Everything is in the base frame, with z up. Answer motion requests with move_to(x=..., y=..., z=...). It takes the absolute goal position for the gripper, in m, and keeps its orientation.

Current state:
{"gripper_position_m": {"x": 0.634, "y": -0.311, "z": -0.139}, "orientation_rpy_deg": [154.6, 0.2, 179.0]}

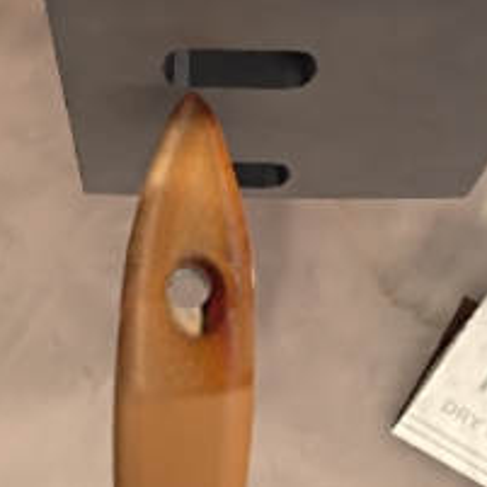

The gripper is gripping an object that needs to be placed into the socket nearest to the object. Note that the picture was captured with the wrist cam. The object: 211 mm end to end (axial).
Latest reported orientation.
[154.6, 0.2, 179.0]
